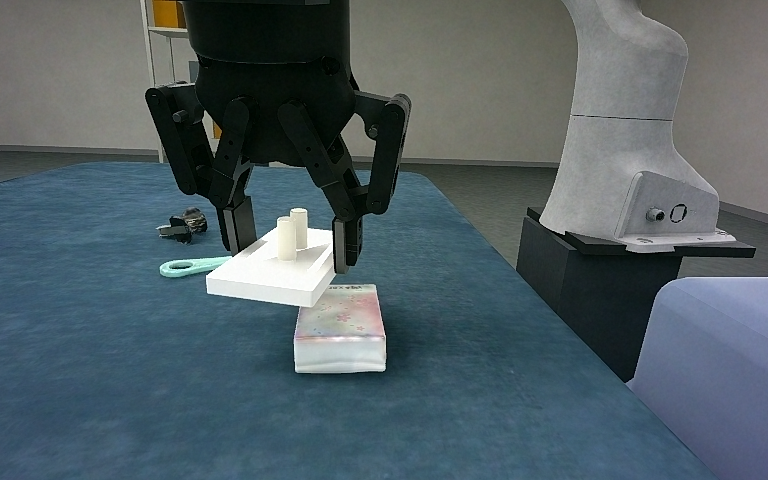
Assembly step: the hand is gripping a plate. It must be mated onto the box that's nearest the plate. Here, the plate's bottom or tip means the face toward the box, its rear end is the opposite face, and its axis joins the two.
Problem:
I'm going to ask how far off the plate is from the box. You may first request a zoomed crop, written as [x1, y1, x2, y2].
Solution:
[170, 130, 490, 450]
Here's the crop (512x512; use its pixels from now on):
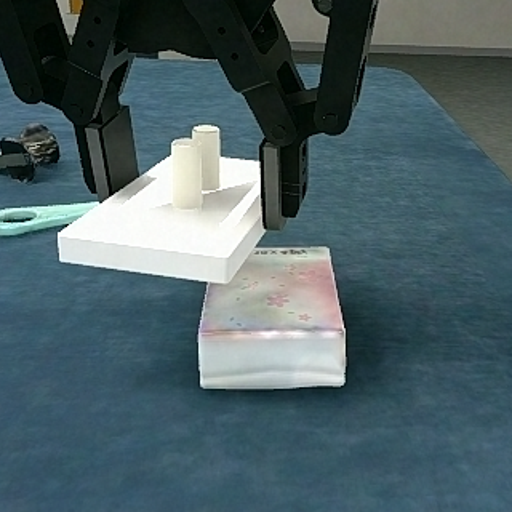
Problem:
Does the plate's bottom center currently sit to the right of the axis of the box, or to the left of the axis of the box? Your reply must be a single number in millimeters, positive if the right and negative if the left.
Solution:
-29
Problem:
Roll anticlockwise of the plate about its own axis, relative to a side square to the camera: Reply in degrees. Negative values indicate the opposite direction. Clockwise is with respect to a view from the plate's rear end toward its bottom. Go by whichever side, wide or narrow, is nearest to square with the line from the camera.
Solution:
-21
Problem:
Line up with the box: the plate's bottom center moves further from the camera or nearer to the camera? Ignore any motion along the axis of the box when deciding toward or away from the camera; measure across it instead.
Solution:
nearer
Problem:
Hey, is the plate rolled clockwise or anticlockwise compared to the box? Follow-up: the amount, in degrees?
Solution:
clockwise, 16 deg
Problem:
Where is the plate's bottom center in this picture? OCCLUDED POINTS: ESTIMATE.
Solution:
[196, 218]
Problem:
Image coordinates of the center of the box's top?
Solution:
[271, 283]
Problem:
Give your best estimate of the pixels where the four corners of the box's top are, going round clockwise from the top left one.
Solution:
[211, 245], [328, 245], [345, 330], [195, 333]
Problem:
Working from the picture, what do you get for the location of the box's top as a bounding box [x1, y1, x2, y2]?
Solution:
[195, 245, 345, 333]
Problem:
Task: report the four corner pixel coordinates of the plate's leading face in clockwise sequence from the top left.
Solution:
[57, 261], [175, 172], [298, 186], [227, 285]
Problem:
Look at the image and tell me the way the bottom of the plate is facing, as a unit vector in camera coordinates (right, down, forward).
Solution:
[-0.06, 0.95, 0.32]
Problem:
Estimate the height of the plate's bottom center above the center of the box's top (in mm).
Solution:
25 mm
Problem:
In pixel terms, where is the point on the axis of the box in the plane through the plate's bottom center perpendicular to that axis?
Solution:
[271, 225]
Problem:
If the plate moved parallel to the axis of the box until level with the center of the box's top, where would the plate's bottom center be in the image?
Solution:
[198, 274]
